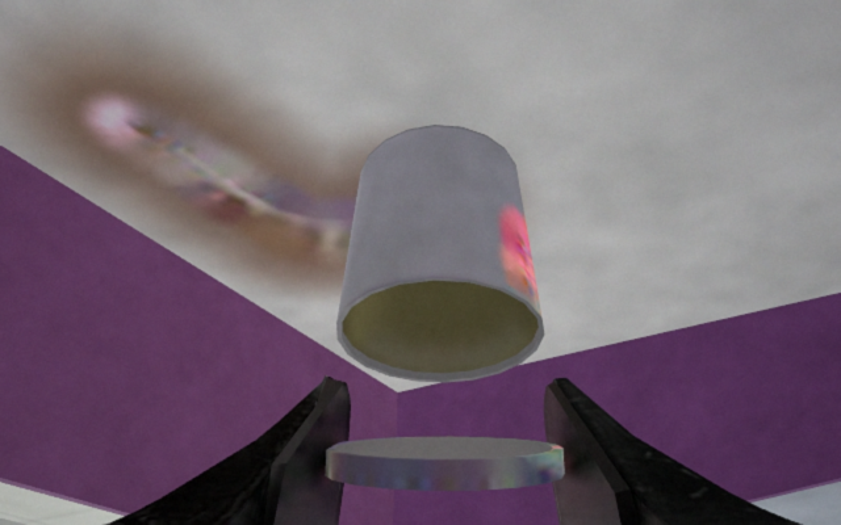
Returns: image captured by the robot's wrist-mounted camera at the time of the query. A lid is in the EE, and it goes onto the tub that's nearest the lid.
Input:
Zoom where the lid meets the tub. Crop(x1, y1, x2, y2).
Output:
crop(280, 160, 630, 510)
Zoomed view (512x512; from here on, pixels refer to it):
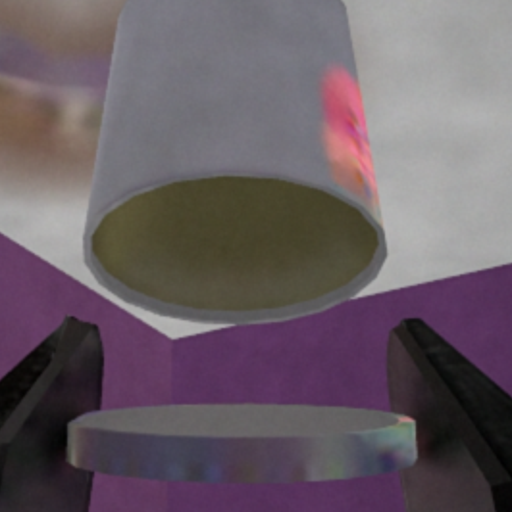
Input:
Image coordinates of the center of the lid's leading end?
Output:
[239, 418]
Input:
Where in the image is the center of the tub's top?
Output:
[234, 258]
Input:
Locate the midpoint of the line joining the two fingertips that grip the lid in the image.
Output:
[237, 314]
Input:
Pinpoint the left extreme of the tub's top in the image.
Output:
[136, 258]
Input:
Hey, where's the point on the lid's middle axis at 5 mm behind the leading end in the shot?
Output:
[239, 455]
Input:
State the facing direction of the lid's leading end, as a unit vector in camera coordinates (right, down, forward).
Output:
[0.00, -0.98, 0.19]
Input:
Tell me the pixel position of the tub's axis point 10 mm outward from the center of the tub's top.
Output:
[234, 321]
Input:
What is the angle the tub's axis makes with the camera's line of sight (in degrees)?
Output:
60°
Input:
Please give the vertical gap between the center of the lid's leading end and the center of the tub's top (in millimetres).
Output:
20.6 mm
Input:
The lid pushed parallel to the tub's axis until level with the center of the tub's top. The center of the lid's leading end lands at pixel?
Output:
[238, 286]
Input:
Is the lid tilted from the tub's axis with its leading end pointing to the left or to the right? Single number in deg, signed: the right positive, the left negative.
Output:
0
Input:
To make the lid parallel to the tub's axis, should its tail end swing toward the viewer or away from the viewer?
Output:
Toward
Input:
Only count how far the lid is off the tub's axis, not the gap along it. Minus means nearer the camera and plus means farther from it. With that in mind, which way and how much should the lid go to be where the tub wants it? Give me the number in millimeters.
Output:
-8.5 mm
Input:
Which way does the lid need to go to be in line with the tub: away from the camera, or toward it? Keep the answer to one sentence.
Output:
It needs to go toward the camera.
